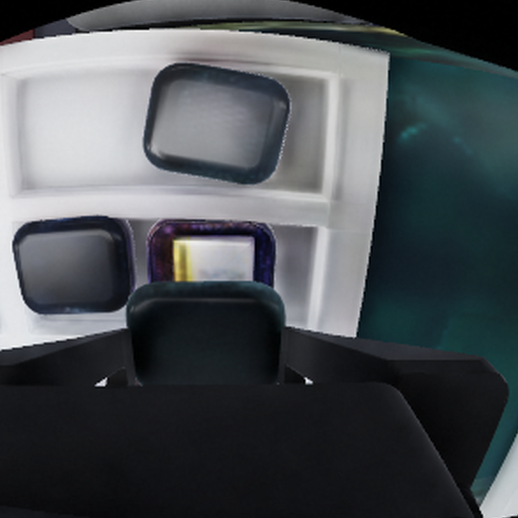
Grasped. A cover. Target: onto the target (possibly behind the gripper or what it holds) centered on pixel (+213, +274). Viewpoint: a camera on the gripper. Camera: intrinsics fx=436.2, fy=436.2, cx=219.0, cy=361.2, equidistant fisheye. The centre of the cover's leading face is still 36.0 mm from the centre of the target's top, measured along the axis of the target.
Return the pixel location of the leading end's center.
(205, 342)

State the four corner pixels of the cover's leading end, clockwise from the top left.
(121, 282), (287, 280), (280, 395), (136, 394)

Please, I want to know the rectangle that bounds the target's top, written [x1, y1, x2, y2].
[171, 238, 255, 308]

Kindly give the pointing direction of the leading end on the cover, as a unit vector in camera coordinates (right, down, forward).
[0.04, -0.52, 0.85]

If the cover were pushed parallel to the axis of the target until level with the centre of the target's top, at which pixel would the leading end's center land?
(210, 295)

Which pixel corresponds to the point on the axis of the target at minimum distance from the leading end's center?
(209, 316)

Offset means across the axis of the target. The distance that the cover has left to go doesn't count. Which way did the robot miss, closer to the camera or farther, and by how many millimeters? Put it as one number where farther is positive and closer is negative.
+8.5 mm

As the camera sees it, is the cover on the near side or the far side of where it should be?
the far side

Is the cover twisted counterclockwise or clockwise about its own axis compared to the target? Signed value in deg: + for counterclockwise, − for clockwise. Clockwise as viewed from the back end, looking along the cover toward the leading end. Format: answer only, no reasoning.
2

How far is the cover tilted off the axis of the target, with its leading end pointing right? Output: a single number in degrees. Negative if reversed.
1

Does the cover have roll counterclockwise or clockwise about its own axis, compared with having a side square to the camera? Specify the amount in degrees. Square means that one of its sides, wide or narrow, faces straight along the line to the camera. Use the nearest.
counterclockwise, 9 deg
